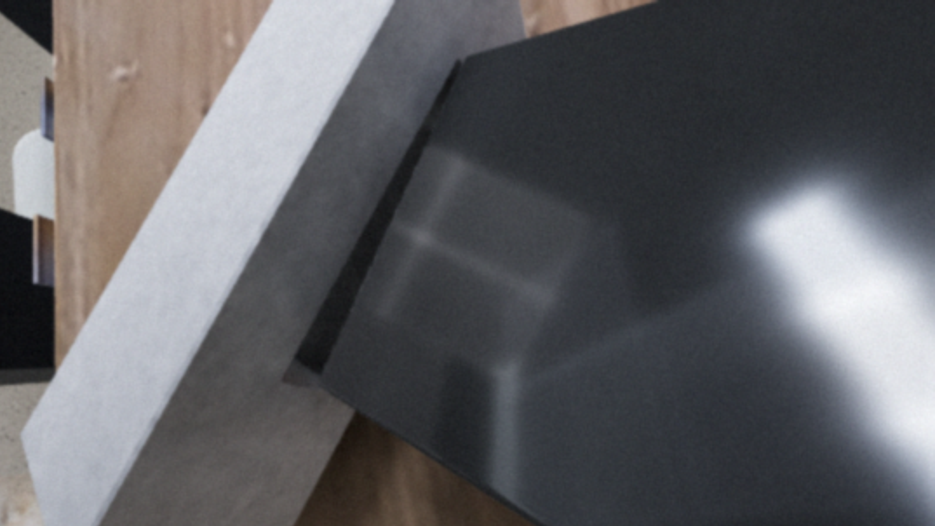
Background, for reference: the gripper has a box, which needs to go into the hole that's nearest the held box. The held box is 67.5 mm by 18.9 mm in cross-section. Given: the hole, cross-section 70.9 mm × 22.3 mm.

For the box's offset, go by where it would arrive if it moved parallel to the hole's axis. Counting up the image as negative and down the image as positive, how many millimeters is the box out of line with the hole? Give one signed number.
-2.3 mm

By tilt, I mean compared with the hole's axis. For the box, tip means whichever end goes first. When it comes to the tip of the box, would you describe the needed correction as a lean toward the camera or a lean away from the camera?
Toward

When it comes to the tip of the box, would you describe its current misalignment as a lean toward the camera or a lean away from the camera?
Away

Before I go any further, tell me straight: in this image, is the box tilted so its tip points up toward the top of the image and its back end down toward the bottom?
No

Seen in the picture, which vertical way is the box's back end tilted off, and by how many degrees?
Up, 7°

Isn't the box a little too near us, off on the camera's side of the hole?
Yes

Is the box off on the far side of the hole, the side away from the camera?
No
